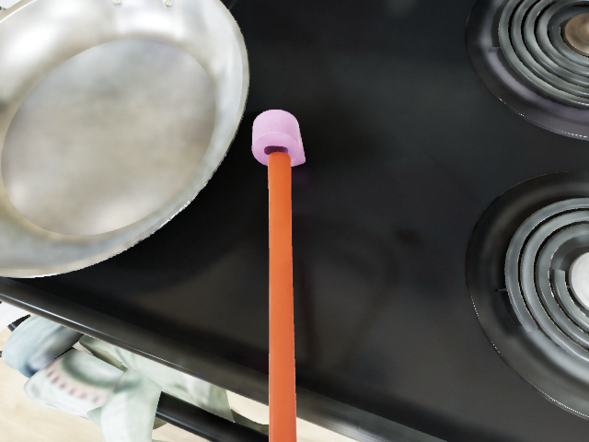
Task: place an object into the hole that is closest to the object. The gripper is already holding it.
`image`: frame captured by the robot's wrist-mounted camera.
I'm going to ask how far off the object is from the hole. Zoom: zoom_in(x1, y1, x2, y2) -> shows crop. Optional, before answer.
zoom_in(240, 110, 340, 210)
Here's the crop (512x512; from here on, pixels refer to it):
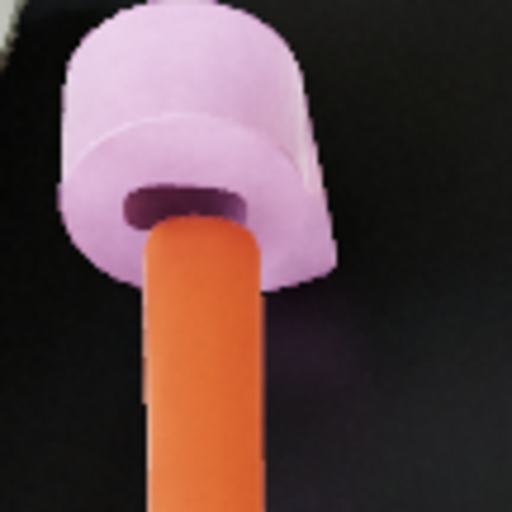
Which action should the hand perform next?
Swing the object's back end 3 degrees closer to the camera, pivoting on its leading end. Move the object 2 mm left. Then slide it straight in.
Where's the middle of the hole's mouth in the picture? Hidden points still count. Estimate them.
(185, 211)
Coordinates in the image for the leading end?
(201, 225)
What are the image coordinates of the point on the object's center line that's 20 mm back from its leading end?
(202, 338)
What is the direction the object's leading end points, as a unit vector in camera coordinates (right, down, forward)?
[-0.03, -0.87, 0.50]
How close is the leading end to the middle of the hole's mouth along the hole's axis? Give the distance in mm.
3 mm
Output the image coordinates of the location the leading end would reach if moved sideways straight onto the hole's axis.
(185, 225)
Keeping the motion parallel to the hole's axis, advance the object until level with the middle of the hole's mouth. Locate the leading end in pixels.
(201, 210)
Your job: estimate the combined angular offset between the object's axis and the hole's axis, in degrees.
3
